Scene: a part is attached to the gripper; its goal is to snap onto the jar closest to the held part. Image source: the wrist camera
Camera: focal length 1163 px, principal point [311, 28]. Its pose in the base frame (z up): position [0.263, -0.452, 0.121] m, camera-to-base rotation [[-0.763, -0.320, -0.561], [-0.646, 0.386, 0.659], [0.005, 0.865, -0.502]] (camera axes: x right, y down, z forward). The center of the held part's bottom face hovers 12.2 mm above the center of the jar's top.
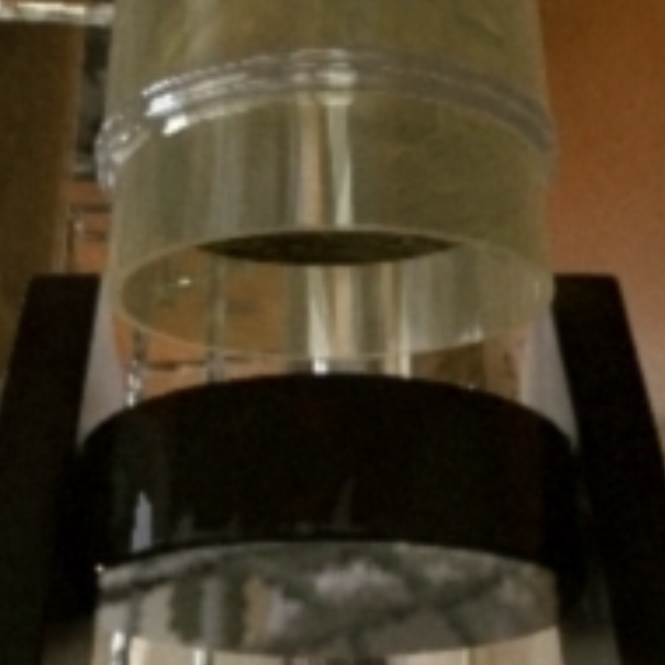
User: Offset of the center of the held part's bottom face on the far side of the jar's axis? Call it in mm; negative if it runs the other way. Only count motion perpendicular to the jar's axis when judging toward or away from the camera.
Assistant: 9.7

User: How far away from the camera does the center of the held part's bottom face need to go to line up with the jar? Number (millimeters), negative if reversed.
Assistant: -9.7

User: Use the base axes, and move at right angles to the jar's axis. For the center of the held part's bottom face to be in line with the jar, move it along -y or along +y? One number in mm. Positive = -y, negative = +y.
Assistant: 7.6

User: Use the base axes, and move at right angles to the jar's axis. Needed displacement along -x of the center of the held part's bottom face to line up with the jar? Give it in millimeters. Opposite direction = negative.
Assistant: -6.1

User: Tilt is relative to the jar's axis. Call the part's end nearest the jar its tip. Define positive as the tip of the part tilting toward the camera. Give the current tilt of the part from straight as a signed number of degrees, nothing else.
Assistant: -8

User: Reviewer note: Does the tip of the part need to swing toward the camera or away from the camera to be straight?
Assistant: The tip needs to swing 8° toward the camera.

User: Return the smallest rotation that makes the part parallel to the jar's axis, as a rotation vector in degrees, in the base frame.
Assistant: [-6, -6, 0]

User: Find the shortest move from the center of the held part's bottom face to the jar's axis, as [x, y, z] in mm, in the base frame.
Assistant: [6.1, -7.6, 0.0]

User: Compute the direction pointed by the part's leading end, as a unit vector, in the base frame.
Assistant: [-0.10, 0.10, -0.99]

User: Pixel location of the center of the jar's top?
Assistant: [329, 303]

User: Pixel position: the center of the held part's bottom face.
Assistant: [326, 464]

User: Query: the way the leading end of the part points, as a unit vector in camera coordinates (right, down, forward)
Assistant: [0.00, -0.79, 0.62]

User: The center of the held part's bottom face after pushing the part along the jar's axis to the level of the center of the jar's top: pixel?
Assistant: [325, 332]
